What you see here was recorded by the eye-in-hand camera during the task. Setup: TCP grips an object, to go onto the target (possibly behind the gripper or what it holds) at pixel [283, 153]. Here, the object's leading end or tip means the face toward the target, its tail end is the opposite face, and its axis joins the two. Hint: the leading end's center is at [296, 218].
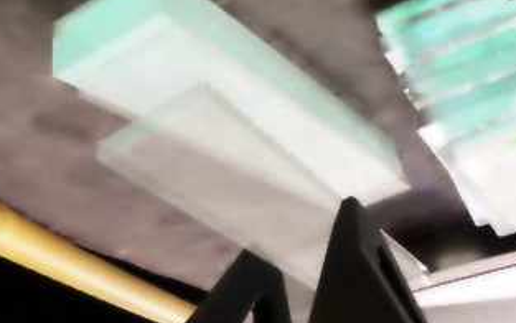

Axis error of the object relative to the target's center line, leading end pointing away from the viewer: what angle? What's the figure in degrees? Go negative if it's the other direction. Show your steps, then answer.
Leading end at [296, 218]
10 mm back along its center line: [302, 251]
If it were straight, that would be at [303, 254]
The difference has a component of 2.3 px toward the viewer
At about 1.1 px/mm, that's 2.3 / 1.1 = 2.1 mm
Its tail end leans asin(2.1 / 10) = 12° that way, so its leading end points away from the viewer
=> 12
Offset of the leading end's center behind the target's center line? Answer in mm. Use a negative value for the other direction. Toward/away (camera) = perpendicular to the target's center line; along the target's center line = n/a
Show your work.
Leading end at [296, 218], target at [283, 153]
Gap along the axis ≈ 15.5 mm
Pushed straight on, it lands at [286, 166]
Its miss has a component of 13.2 px away from the viewer
Scale that way ≈ 1.51 px/mm
Offset = 13.2 / 1.51 = 8.7 mm
=> 8.7
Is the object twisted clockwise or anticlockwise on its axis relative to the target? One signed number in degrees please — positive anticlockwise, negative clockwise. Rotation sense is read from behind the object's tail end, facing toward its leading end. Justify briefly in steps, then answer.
Across its leading end, its midline runs from [252, 239] to [342, 196]
Matched to the target, that would run from [253, 239] to [342, 196]
So it's rolled about 1° clockwise
=> -1
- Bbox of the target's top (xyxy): [74, 37, 413, 216]
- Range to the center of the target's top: 17.2 cm
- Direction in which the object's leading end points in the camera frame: [-0.15, -0.72, 0.68]
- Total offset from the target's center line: 8.8 mm
